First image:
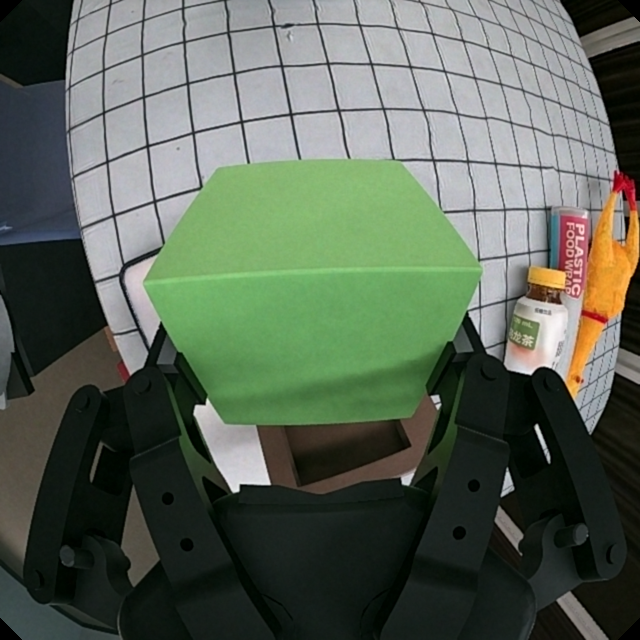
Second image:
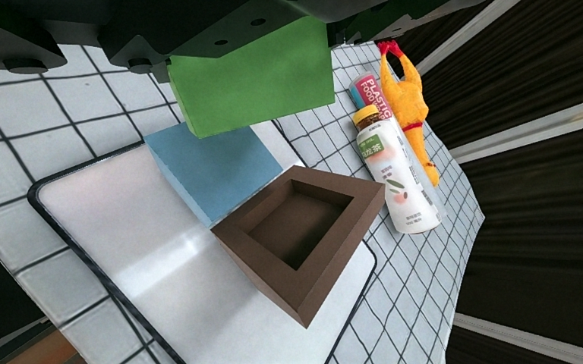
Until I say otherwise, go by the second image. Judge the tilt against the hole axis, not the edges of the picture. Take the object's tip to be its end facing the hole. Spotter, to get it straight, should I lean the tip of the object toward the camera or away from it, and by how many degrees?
Away from the camera, 7°
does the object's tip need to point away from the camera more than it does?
yes
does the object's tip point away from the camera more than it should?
no
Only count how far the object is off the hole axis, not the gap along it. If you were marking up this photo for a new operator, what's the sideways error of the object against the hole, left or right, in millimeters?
Left, 4.1 mm
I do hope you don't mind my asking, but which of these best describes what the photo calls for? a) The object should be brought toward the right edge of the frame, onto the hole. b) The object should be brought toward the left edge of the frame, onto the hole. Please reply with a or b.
a
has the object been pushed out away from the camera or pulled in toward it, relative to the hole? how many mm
pushed out away from the camera, 2.3 mm
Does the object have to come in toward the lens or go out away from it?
in
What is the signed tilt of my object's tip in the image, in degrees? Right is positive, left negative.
-4°
